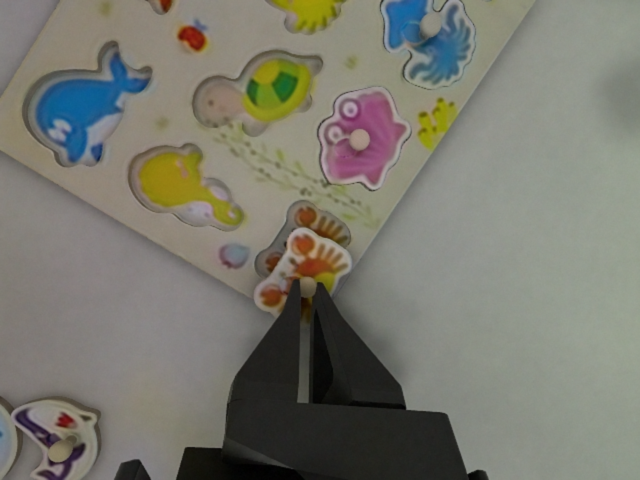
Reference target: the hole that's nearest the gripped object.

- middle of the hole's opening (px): (302, 251)
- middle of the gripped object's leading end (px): (302, 278)
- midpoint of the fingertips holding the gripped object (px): (306, 287)
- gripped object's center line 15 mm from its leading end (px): (305, 285)
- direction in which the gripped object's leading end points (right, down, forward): [-0.16, -0.13, 0.98]

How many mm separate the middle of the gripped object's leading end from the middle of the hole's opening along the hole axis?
Unclear from nearly end-on: roughly 5 to 24 mm. A side view would settle it.
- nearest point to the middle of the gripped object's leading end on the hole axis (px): (302, 252)
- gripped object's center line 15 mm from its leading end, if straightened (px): (303, 284)
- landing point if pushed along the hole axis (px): (302, 275)

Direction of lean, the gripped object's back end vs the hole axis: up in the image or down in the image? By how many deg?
down, 3°

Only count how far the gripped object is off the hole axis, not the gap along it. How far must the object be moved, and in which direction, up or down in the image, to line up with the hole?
16 mm up

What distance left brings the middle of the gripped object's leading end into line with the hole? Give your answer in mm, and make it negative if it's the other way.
0

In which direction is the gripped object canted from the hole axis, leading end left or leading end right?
left
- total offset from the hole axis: 16 mm
